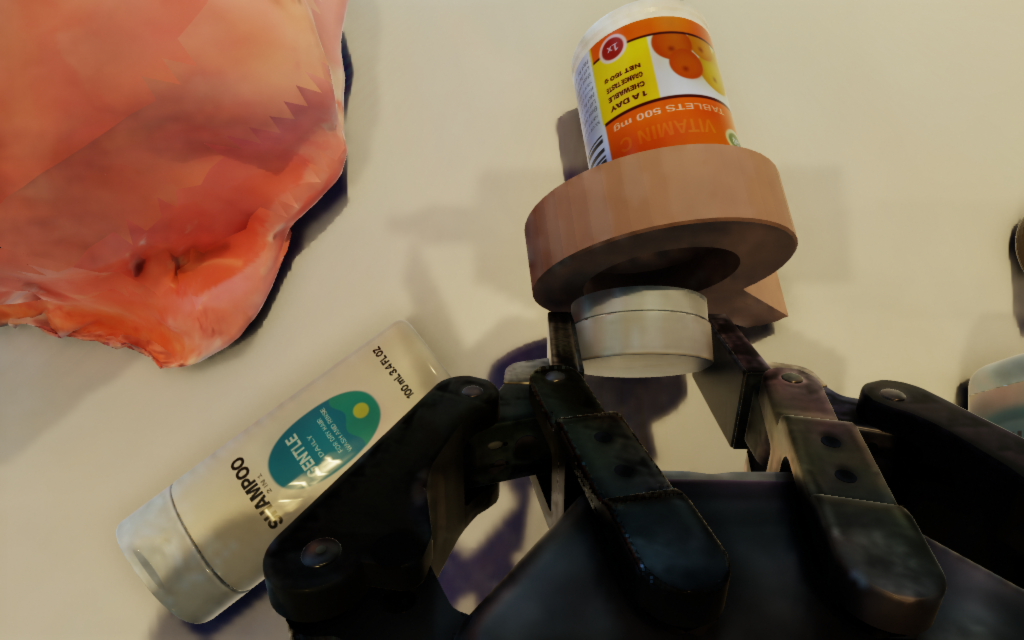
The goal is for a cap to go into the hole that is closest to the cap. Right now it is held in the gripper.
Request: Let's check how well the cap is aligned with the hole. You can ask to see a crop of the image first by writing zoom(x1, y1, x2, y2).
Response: zoom(470, 150, 780, 460)
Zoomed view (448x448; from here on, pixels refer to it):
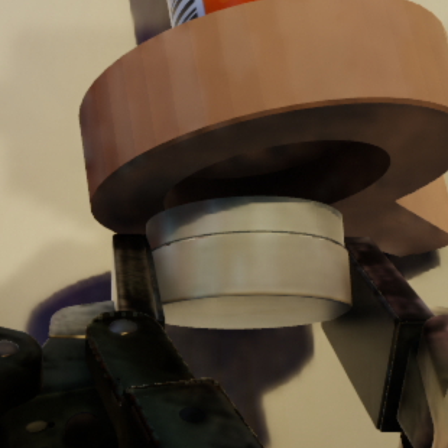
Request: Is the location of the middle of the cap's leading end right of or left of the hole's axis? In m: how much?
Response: left, 0.007 m
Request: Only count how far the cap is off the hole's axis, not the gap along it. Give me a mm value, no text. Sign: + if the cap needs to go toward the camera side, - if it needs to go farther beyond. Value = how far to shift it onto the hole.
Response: 4
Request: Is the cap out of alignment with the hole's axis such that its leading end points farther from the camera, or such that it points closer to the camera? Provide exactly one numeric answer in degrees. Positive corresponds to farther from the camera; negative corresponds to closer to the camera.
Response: 0
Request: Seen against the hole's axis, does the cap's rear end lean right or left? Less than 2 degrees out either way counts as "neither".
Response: left
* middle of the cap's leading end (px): [241, 225]
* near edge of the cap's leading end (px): [233, 196]
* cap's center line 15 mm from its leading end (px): [245, 299]
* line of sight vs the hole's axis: 72 degrees
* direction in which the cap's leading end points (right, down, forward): [0.01, -0.97, 0.25]
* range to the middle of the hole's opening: 16.7 cm
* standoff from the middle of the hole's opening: 0.005 m
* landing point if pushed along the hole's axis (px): [237, 200]
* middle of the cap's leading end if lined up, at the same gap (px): [279, 212]
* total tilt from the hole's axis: 8 degrees
